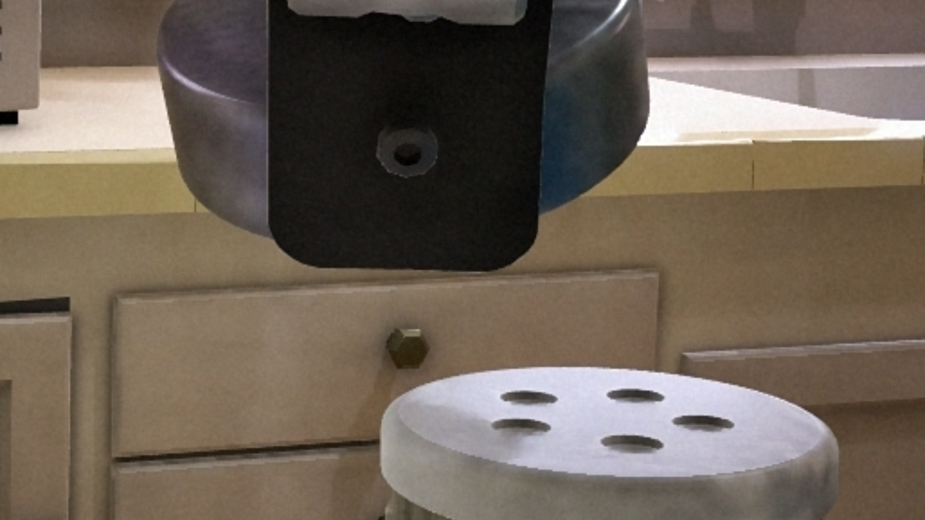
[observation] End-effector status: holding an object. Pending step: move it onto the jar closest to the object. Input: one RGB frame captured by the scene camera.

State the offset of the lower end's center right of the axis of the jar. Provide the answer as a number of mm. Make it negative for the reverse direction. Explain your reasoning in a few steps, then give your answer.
Lower end at [408, 128], jar at [603, 416]
Gap along the axis ≈ 23.5 mm
Pushed straight on, it lands at [406, 367]
Its miss has a component of 197.2 px left
Scale that way ≈ 11.08 px/mm
Offset = 197.2 / 11.08 = 17.8 mm
Final answer: -17.8

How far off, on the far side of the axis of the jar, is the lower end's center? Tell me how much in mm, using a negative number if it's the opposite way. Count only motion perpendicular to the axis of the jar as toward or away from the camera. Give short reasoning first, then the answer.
Lower end at [408, 128], jar at [603, 416]
Gap along the axis ≈ 23.5 mm
Pushed straight on, it lands at [406, 367]
Its miss has a component of 41.1 px away from the camera
Scale that way ≈ 2.71 px/mm
Offset = 41.1 / 2.71 = 15.2 mm
Final answer: 15.2

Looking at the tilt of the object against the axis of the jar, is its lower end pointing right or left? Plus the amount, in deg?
7 degrees right

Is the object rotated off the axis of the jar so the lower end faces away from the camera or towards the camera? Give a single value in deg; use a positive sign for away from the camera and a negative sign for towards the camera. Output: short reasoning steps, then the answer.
If it were straight, the object would be seen about 83° from end-on
It's seen about 62° from end-on
Its tail end leans 83 - 62 = 21° towards the camera, so its lower end points away from the camera
Final answer: 21
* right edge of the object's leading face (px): [650, 106]
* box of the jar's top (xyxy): [383, 364, 839, 482]
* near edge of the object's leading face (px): [408, 252]
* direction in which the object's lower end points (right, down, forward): [0.21, 0.87, 0.45]
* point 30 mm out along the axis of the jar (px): [610, 77]
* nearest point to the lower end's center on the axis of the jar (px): [609, 152]
